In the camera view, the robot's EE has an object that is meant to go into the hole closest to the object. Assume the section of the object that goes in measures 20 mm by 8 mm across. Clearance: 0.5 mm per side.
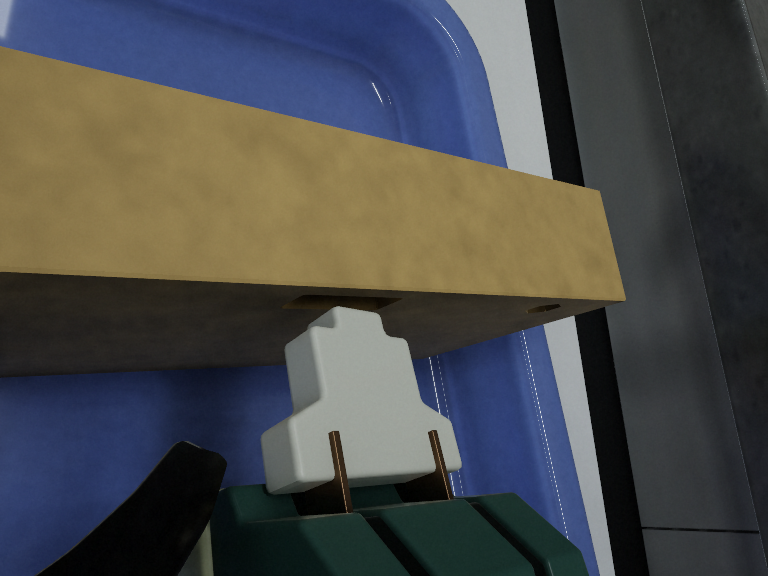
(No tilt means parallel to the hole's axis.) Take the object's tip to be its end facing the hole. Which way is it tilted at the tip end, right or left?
left
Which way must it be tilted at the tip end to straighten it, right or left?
right
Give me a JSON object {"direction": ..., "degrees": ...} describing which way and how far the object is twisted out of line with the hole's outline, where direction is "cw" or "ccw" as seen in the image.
{"direction": "cw", "degrees": 8}
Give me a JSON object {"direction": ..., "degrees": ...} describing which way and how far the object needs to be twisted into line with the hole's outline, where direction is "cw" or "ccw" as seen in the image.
{"direction": "ccw", "degrees": 8}
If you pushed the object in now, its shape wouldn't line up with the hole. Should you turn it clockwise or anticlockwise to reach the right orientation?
Turn it anticlockwise.
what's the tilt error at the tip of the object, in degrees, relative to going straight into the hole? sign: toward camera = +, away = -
-12°
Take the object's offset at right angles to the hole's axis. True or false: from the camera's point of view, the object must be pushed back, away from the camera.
True
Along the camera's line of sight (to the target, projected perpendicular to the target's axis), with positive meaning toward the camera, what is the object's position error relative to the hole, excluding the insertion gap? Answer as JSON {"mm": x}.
{"mm": 8.6}
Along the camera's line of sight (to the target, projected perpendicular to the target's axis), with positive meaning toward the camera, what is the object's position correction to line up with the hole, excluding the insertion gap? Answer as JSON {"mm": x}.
{"mm": -8.6}
